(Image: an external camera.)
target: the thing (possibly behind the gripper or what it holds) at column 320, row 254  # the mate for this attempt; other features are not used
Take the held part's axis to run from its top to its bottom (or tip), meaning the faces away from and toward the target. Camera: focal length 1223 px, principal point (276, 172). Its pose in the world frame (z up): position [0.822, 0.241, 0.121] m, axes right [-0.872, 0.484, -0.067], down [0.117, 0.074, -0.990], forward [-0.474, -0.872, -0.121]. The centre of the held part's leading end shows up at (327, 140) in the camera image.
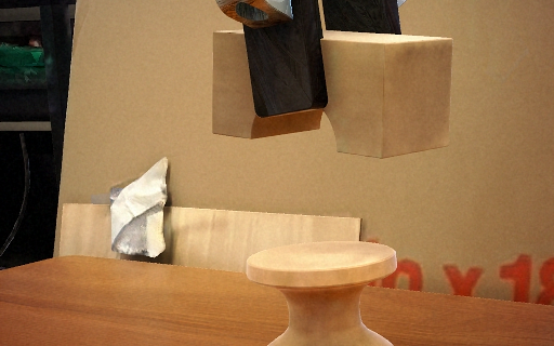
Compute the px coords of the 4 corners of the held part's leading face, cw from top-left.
(211, 133), (281, 124), (449, 146), (382, 159)
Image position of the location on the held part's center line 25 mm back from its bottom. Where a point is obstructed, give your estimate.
(328, 48)
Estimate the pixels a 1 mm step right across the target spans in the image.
3.7
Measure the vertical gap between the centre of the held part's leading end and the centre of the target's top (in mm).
30 mm
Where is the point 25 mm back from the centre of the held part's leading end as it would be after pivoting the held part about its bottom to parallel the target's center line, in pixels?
(321, 48)
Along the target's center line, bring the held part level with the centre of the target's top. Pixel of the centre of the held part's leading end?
(334, 248)
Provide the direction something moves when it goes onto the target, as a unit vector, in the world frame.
[0.00, 0.00, -1.00]
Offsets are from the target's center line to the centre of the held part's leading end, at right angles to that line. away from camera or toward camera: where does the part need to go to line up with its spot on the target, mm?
toward camera, 7 mm
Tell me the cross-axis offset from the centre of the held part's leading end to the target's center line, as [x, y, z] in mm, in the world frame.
[7.0, 4.4, 0.0]
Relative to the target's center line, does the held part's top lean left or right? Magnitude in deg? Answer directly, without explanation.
Right, 4.4 degrees
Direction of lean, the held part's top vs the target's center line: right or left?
Right
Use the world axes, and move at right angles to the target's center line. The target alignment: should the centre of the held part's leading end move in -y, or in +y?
+y
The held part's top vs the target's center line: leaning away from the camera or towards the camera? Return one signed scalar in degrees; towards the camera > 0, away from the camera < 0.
3.1
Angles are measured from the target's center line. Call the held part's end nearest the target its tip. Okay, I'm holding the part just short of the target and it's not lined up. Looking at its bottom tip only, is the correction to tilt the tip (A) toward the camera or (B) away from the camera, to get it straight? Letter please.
A
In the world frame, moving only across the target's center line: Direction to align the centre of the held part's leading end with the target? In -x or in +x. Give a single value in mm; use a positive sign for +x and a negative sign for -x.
7
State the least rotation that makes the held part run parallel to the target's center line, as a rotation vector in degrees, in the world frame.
[5, 2, 0]
